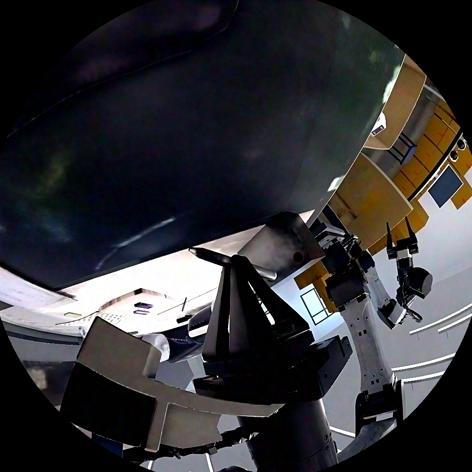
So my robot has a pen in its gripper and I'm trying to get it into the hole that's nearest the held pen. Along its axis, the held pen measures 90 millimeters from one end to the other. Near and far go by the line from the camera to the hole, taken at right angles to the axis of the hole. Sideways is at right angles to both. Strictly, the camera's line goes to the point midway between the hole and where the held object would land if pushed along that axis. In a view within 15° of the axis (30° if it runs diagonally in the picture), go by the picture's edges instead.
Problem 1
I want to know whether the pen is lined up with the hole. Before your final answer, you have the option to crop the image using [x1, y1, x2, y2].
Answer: [230, 230, 330, 330]
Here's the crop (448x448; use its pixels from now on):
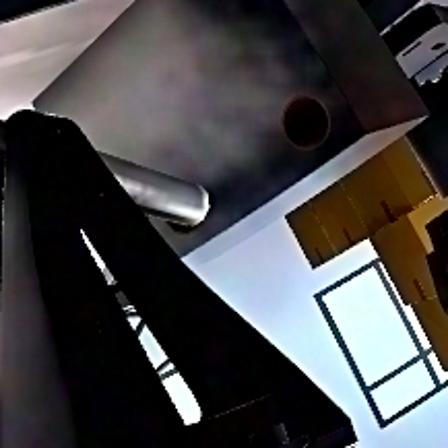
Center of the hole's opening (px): (182, 211)
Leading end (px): (192, 205)
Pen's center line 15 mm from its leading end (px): (148, 192)
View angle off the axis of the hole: 38 degrees
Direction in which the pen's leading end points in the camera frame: [0.76, 0.34, 0.55]
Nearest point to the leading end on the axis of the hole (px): (168, 215)
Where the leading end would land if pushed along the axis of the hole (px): (205, 201)
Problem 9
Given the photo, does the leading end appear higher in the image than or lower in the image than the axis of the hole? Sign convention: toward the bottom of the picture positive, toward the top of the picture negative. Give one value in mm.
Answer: -0.6
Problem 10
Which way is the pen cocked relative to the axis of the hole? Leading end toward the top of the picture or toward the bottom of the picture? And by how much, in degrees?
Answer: 20 degrees down
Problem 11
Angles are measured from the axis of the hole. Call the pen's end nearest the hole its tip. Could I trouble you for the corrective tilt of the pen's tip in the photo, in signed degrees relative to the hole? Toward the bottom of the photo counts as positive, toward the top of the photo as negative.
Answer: -20°
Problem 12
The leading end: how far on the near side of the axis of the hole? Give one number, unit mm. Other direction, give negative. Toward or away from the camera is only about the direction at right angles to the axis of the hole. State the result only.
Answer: +7.4
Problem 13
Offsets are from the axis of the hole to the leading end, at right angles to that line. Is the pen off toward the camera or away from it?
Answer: toward
